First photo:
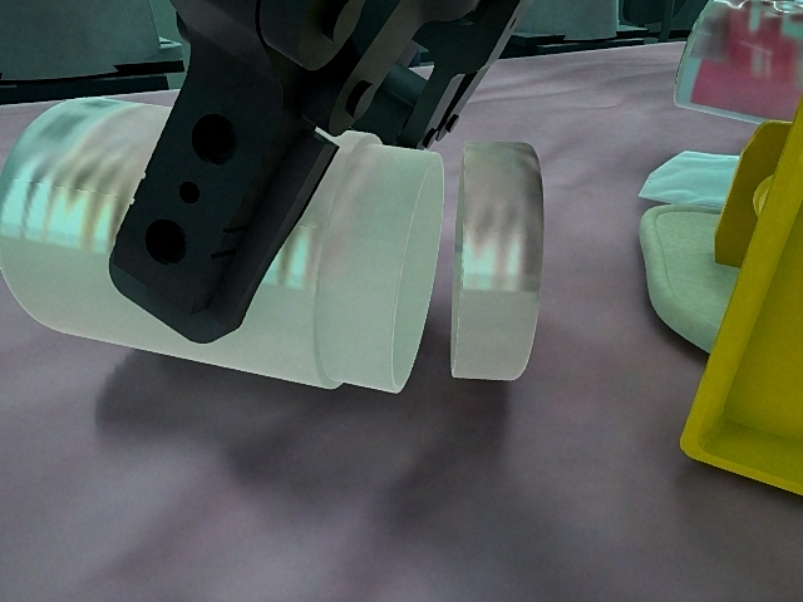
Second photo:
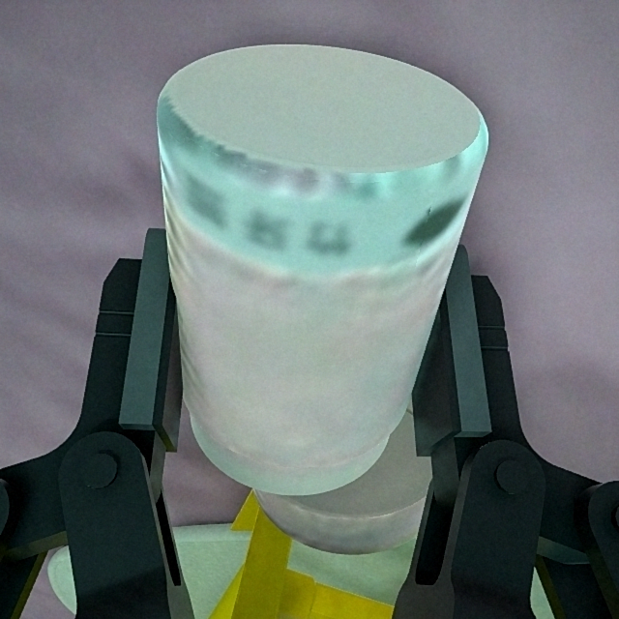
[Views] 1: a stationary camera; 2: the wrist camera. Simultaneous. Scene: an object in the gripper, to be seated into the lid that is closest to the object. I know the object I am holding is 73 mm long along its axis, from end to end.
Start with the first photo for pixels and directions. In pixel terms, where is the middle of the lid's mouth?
(457, 261)

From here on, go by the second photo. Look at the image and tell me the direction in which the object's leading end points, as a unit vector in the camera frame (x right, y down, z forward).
[-0.09, 0.75, 0.66]

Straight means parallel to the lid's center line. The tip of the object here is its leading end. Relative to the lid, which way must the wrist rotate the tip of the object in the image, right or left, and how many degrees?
Right, 8 degrees

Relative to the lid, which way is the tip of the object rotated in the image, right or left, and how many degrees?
Left, 8 degrees

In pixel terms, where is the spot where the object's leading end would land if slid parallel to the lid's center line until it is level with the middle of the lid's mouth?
(293, 427)

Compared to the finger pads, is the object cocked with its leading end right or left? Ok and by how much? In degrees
0 degrees

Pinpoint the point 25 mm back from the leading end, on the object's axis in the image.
(300, 327)

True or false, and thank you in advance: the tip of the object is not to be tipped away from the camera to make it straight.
True

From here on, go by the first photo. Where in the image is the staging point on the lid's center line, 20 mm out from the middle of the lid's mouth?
(365, 257)

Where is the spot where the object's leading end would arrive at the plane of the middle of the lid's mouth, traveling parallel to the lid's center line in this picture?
(458, 276)

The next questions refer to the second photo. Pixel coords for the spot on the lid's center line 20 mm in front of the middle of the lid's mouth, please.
(349, 364)

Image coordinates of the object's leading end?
(292, 406)

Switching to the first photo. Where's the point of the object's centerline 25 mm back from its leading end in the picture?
(299, 254)

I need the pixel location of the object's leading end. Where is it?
(421, 275)

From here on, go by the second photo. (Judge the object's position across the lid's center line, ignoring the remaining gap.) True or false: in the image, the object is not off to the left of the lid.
False

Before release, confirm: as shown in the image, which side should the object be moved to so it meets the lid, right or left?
Right

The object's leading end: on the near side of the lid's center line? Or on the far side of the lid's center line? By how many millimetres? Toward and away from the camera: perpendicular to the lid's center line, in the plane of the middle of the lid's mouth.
0.8 mm to the far side

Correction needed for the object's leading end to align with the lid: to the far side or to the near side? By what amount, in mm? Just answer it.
0.8 mm to the near side

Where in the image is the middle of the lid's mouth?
(349, 427)

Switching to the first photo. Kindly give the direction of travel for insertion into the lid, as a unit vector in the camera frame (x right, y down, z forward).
[1.00, 0.05, -0.06]

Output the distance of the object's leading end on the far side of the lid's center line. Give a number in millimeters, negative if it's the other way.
-12.9

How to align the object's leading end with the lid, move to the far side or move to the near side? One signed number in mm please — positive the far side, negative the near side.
12.9
